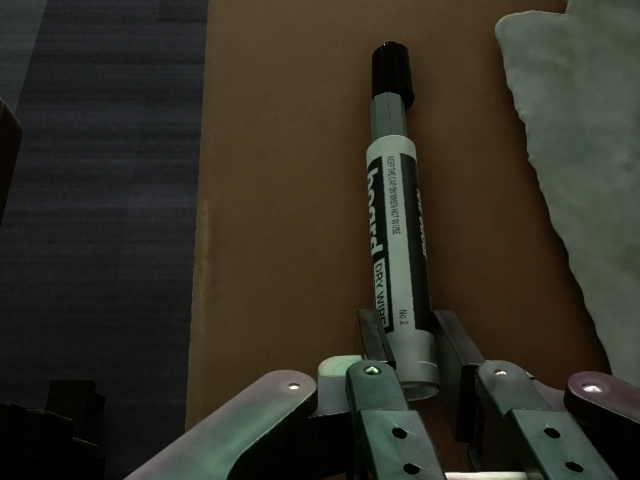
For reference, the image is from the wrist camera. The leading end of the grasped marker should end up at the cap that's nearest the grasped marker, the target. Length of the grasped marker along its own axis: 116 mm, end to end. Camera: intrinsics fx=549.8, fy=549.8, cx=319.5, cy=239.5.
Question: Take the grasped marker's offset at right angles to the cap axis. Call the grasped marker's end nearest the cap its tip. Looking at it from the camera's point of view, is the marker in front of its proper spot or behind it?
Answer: front

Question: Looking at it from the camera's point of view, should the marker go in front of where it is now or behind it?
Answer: behind

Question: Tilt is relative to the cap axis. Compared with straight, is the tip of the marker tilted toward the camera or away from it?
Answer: The tip is tilted 5° away from the camera.

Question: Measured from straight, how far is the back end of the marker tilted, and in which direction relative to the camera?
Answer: 5°, toward the camera

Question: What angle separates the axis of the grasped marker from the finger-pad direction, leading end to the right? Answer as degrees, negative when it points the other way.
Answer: +1

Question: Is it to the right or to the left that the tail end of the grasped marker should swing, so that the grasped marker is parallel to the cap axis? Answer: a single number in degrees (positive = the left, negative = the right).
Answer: +1

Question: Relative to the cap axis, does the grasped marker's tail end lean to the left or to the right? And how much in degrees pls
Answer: Right, 1°
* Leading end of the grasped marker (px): (386, 104)
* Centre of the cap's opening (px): (393, 101)
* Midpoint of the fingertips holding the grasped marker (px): (403, 339)
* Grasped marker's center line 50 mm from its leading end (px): (395, 206)
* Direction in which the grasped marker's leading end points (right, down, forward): [0.01, -0.85, 0.53]
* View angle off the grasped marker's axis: 45°
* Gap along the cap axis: 4.2 mm
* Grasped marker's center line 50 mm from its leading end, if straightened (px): (393, 213)
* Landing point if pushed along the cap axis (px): (386, 96)
